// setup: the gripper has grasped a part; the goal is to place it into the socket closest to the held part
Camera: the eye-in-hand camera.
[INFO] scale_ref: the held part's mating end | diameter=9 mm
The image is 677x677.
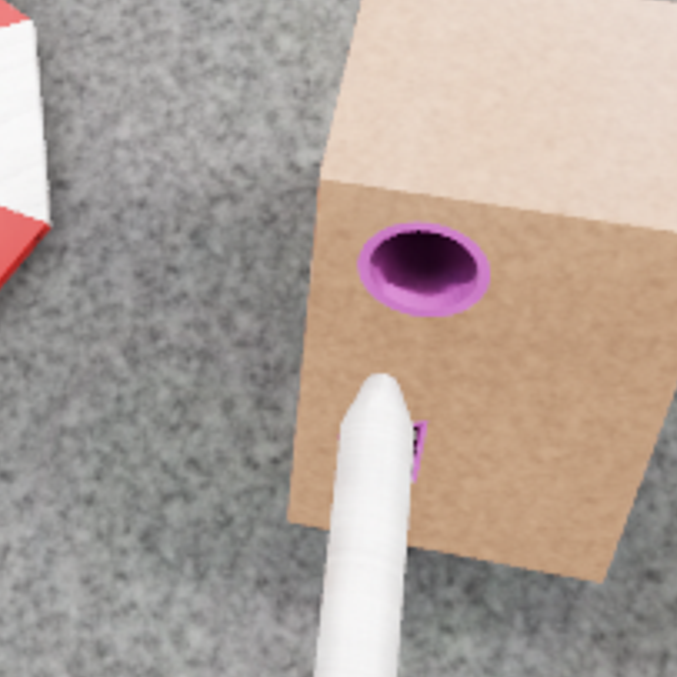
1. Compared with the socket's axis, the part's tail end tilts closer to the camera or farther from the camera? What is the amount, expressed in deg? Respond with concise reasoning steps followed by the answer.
If it were straight, the part would be seen about 49° from end-on
It's seen about 60° from end-on
Its tail end leans 60 - 49 = 11° farther from the camera, so its leading end points closer to the camera
Answer: farther, 11 deg
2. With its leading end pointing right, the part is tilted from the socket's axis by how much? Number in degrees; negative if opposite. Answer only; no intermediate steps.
-3
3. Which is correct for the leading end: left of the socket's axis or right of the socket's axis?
left
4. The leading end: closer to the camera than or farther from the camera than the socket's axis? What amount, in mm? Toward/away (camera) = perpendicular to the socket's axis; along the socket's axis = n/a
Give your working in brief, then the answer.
Leading end at (382, 380), socket at (423, 271)
Gap along the axis ≈ 13.0 mm
Pushed straight in, it lands at (393, 308)
Its miss has a component of 41.9 px farther from the camera
Scale that way ≈ 5.39 px/mm
Offset = 41.9 / 5.39 = 7.8 mm
Answer: farther, 7.8 mm
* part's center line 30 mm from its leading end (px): (361, 606)
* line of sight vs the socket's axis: 44 deg
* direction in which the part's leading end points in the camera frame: [0.17, -0.80, 0.57]
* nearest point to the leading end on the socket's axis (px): (412, 343)
